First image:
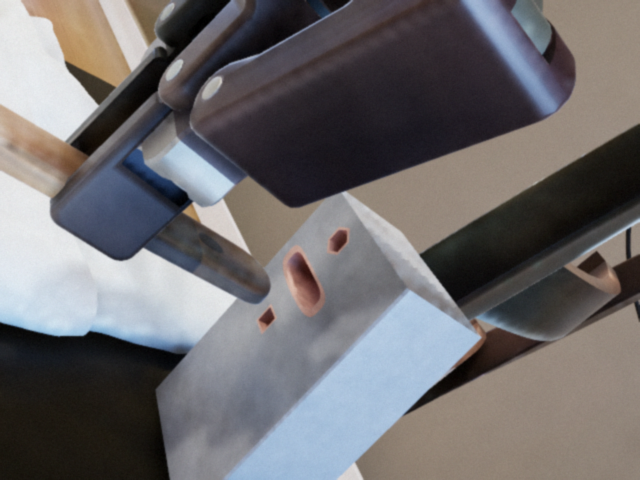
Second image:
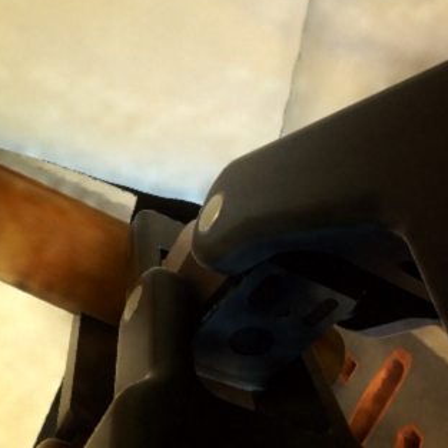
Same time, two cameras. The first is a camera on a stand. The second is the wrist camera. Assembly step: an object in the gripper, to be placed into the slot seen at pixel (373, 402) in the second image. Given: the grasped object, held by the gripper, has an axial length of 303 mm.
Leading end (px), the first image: [261, 285]
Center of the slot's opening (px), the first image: [301, 280]
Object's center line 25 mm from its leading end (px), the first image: [188, 244]
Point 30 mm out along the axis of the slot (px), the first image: [219, 231]
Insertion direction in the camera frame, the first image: [0.70, 0.46, 0.55]
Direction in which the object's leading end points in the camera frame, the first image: [0.70, 0.45, 0.55]
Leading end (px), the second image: [331, 373]
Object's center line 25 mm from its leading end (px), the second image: [247, 335]
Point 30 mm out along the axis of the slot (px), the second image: [270, 357]
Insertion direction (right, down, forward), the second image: [0.85, 0.45, 0.28]
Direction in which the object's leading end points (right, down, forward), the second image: [0.84, 0.46, 0.27]
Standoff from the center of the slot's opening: 9.3 mm
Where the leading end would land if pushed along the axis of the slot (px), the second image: [360, 386]
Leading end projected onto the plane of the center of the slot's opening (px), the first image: [285, 299]
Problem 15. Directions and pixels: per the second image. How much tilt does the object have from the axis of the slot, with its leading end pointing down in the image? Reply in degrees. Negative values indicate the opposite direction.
1
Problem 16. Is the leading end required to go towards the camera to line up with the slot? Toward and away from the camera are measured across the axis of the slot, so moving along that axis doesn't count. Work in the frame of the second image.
Yes
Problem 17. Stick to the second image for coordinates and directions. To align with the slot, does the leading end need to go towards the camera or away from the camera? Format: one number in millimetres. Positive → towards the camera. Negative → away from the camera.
6.9
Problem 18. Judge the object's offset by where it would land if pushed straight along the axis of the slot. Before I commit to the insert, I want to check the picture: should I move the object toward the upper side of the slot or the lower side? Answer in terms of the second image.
Move it toward the lower side in the picture.
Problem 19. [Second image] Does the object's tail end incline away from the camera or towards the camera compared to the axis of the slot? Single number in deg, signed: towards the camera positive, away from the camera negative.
0
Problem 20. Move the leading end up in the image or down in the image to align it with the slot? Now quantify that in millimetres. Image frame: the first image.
6.8 mm up
